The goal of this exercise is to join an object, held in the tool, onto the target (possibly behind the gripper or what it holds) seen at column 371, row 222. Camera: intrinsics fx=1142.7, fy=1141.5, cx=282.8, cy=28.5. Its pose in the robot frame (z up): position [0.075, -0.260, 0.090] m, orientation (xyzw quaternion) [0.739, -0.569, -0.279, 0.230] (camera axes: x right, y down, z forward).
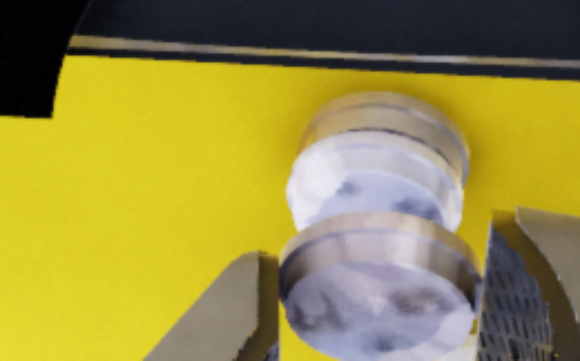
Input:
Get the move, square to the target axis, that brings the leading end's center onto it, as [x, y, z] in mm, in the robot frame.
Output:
[-12.3, -0.3, 0.0]
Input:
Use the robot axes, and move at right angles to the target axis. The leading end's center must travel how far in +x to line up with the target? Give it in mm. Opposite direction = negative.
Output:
-12.3
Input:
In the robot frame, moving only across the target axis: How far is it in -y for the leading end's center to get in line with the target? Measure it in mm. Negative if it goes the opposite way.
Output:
0.3
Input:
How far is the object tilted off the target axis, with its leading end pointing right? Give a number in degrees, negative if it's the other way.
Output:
-3
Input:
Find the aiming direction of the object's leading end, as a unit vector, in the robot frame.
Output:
[0.00, 0.06, -1.00]
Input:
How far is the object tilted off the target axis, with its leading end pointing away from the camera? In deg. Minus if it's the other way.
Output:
-1
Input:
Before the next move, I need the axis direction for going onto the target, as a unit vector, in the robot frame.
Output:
[0.00, 0.00, -1.00]
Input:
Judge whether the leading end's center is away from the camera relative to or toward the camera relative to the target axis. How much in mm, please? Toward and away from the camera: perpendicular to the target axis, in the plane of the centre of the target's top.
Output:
12.2 mm toward
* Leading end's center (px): [379, 272]
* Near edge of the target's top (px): [376, 169]
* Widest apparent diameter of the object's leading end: 205 px
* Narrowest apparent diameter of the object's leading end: 121 px
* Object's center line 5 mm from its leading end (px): [378, 306]
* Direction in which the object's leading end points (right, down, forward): [0.10, -0.67, 0.73]
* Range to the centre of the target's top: 16.9 cm
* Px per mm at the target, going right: 6.9
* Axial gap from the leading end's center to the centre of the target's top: 17.6 mm
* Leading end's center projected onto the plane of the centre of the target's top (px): [391, 169]
